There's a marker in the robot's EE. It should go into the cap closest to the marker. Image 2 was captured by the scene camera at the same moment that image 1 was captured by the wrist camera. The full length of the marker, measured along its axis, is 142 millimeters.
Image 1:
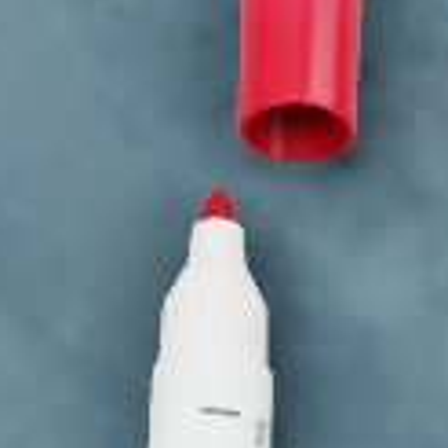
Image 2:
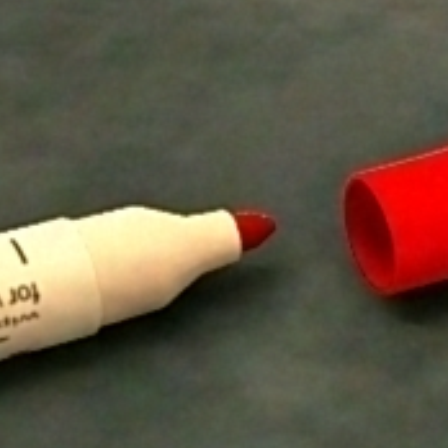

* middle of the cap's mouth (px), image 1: (296,133)
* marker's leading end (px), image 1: (219,191)
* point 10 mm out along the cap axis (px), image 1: (294,198)
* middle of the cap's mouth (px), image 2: (369,235)
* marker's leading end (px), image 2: (273,224)
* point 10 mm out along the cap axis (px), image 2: (295,255)
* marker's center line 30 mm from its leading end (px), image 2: (48,284)
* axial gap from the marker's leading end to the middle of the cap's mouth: 0.85 cm
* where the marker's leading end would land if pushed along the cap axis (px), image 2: (335,208)
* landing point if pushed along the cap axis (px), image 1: (223,136)

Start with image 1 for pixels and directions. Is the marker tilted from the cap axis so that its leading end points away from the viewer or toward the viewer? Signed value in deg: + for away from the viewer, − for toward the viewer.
1

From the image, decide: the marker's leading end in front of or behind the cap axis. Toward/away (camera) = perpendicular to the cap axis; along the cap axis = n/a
behind

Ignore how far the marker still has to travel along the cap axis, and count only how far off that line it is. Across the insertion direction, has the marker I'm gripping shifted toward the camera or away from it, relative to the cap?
It has shifted away from the camera.

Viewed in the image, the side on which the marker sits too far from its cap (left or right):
Left

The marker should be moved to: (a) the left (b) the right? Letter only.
b

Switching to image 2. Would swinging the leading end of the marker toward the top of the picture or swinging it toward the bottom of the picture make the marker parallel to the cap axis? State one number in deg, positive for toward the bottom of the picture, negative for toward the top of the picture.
0
